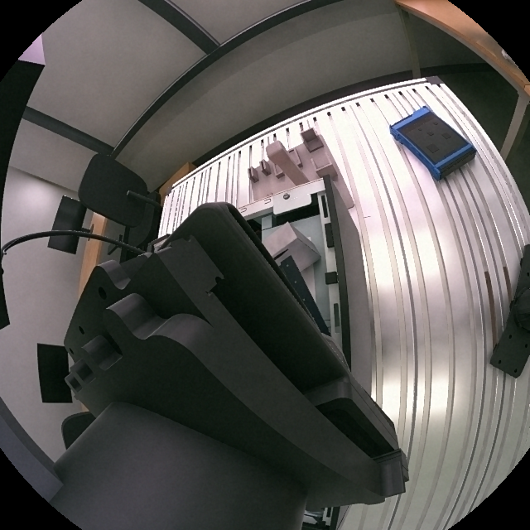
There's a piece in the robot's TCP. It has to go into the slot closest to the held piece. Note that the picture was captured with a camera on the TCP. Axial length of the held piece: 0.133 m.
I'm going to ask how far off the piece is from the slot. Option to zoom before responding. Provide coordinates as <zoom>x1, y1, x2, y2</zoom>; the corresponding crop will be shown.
<zoom>210, 200, 310, 300</zoom>
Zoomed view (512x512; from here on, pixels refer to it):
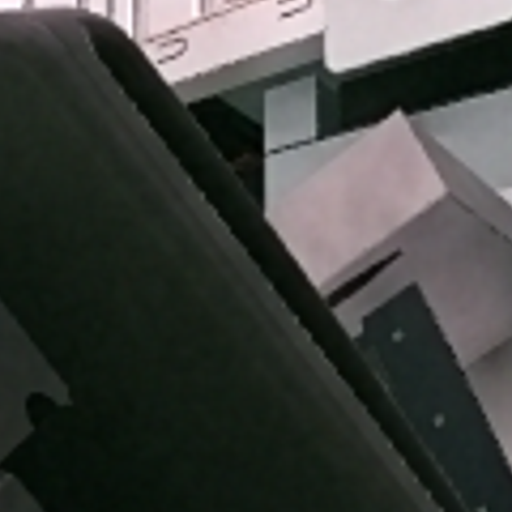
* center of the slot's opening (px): (325,305)
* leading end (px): (336,337)
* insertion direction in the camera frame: [-0.36, -0.80, 0.47]
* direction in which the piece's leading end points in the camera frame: [-0.35, -0.81, 0.47]
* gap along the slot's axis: 11 mm
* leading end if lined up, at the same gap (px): (352,360)
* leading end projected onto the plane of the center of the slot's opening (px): (309,280)
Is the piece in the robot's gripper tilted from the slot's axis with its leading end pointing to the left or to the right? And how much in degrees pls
0.6° right
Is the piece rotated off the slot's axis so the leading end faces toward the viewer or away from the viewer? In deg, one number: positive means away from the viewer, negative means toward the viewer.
-0.2
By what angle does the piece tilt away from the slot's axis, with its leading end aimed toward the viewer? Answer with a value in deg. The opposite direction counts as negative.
0.2
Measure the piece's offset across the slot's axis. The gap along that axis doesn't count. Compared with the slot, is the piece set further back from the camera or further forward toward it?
Further forward
